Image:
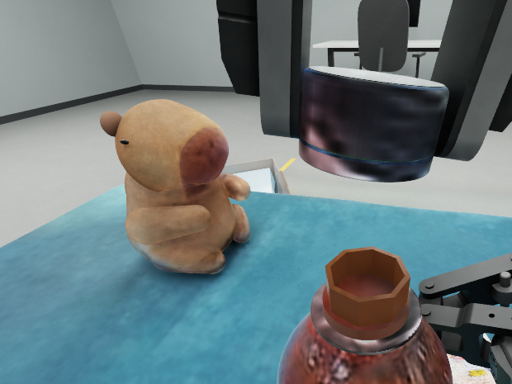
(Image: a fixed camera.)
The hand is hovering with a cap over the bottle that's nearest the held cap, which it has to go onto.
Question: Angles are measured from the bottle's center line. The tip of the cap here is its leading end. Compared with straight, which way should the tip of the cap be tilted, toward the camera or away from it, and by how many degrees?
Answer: Away from the camera, 4°

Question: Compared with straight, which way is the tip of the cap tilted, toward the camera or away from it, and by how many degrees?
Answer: Toward the camera, 4°

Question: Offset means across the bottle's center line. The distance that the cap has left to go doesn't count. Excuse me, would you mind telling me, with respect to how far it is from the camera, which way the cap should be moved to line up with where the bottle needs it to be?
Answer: Nearer the camera

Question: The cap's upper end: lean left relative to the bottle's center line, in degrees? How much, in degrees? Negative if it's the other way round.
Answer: -7
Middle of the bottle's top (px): (366, 270)
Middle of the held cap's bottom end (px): (364, 158)
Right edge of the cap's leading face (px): (428, 166)
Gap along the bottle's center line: 29.6 mm
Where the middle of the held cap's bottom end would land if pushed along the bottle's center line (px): (361, 263)
